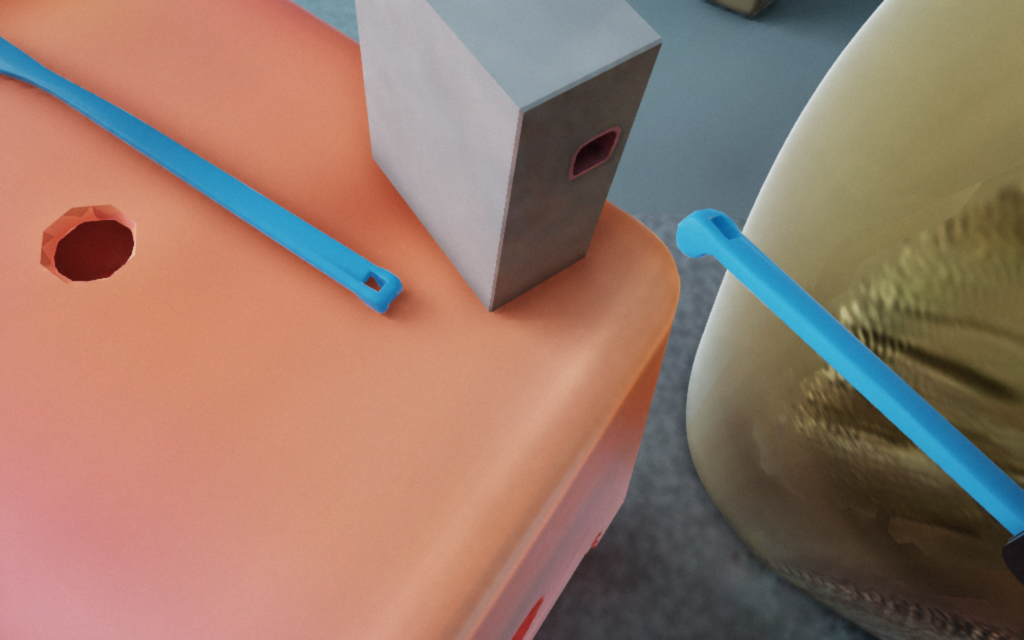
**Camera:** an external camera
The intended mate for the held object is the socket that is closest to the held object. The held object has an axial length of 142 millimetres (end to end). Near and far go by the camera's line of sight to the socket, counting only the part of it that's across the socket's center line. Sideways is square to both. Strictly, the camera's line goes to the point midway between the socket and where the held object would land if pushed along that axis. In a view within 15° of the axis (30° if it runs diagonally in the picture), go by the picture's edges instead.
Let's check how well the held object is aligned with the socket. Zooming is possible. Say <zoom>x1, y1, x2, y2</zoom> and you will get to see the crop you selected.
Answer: <zoom>530, 0, 980, 450</zoom>
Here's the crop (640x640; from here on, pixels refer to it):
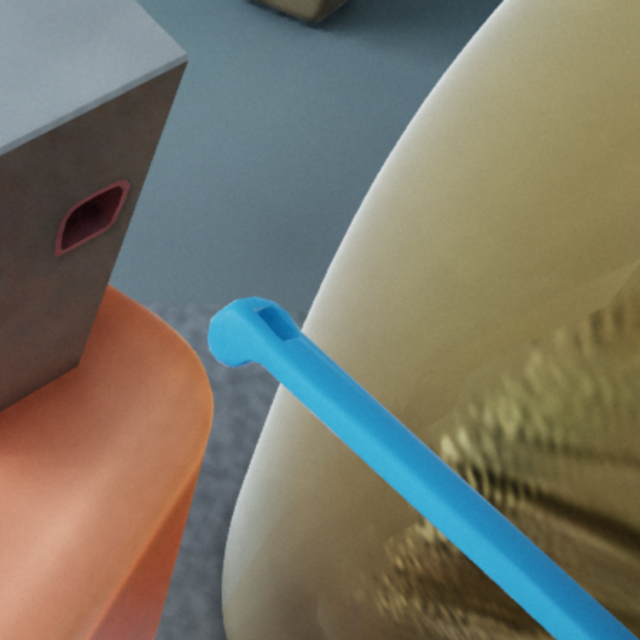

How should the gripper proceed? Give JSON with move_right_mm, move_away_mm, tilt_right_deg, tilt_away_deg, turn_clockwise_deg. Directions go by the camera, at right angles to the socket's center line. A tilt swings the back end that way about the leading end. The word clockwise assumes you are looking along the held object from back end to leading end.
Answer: {"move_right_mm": -4.7, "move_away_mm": 10.6, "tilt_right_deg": -2, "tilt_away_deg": 7, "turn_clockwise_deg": 0}

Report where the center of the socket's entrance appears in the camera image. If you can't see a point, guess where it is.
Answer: (91, 217)

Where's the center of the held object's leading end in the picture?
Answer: (230, 312)

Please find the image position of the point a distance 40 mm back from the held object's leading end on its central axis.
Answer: (496, 583)

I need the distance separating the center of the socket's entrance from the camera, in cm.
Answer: 14.6 cm

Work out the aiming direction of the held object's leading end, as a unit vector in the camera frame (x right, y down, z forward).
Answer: [-0.55, -0.72, 0.42]

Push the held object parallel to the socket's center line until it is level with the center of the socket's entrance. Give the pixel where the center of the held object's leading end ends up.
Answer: (96, 164)

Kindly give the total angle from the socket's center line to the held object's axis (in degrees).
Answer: 7 deg
